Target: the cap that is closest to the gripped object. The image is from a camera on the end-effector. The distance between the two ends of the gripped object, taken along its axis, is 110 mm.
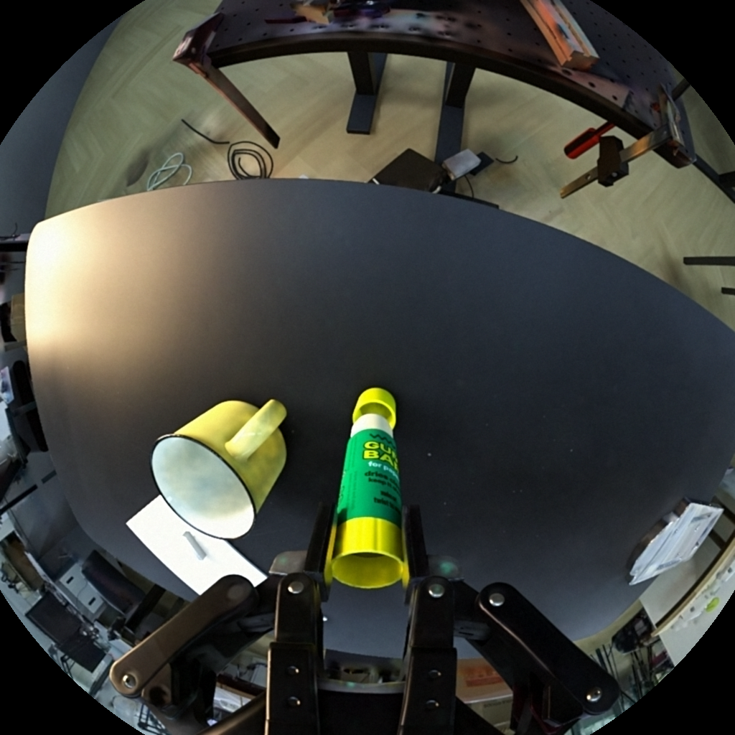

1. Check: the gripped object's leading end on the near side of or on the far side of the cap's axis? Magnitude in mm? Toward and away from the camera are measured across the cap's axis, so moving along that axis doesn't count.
far side, 1.6 mm
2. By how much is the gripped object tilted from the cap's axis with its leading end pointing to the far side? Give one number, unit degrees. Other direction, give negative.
-4
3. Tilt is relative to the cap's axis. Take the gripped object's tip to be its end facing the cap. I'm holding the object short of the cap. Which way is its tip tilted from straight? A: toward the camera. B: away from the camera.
A
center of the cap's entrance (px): [374, 419]
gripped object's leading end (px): [372, 429]
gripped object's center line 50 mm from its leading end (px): [370, 476]
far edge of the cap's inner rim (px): [370, 436]
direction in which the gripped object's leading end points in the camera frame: [0.03, -0.32, 0.95]
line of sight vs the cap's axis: 25°
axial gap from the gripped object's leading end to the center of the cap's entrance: 12.5 mm
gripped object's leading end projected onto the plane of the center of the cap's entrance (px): [373, 421]
